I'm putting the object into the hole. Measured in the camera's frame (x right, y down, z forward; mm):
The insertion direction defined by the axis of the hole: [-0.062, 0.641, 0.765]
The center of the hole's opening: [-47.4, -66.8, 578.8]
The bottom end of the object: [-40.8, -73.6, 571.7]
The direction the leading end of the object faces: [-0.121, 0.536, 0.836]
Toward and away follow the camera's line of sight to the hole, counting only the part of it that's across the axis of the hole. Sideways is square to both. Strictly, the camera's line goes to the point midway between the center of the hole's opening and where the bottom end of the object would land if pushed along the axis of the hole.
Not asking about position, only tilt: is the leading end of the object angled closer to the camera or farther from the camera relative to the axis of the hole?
Farther

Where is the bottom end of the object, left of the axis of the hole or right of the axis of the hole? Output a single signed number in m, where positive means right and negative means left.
+0.0060

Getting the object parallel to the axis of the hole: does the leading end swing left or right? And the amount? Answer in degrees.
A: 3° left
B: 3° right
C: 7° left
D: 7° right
B
